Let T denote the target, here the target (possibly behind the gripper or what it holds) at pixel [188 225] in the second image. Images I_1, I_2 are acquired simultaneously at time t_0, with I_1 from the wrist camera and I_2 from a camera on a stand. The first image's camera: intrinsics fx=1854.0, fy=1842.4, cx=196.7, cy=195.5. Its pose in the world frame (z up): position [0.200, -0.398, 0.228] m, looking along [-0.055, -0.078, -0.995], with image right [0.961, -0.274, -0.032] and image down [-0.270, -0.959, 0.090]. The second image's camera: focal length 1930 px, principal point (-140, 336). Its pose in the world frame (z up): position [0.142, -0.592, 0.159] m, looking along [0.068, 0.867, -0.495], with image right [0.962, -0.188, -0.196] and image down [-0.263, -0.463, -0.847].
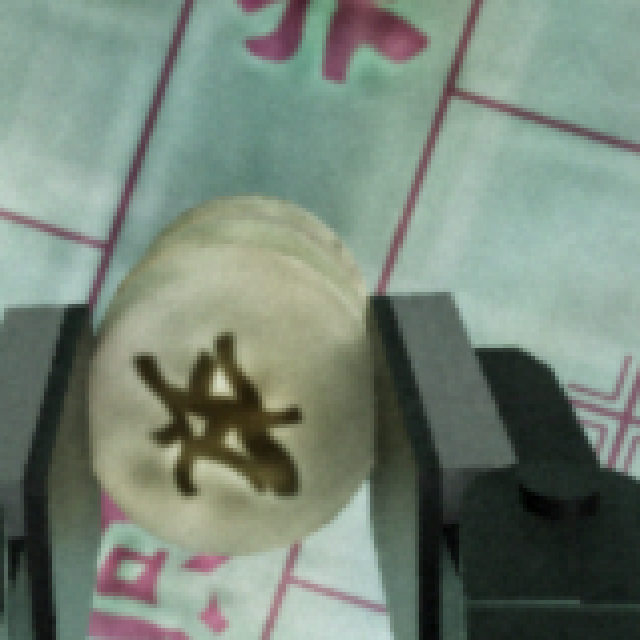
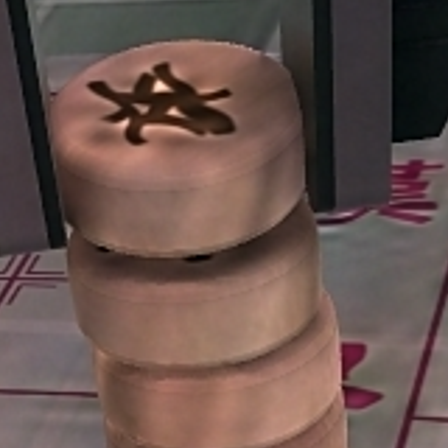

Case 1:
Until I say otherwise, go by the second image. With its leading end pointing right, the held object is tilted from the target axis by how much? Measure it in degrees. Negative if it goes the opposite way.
-1
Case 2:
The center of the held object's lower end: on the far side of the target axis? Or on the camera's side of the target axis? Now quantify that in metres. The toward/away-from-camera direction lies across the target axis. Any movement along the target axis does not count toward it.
Camera's side, 0.0002 m
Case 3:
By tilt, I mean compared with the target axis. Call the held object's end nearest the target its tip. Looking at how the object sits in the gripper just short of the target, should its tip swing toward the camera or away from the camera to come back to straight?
Its tip should swing 8° toward the camera.
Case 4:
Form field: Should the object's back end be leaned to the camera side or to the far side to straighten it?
The back end should be leaned 8° to the far side.
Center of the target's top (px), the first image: (234, 368)
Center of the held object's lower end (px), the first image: (230, 380)
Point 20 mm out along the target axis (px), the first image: (231, 415)
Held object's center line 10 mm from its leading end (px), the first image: (232, 419)
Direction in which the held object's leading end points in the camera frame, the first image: [0.01, -0.22, 0.98]
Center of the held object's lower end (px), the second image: (180, 187)
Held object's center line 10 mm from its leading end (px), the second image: (171, 102)
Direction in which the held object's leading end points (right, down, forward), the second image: [0.18, 0.77, 0.61]
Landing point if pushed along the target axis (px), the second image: (185, 226)
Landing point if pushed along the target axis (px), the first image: (231, 371)
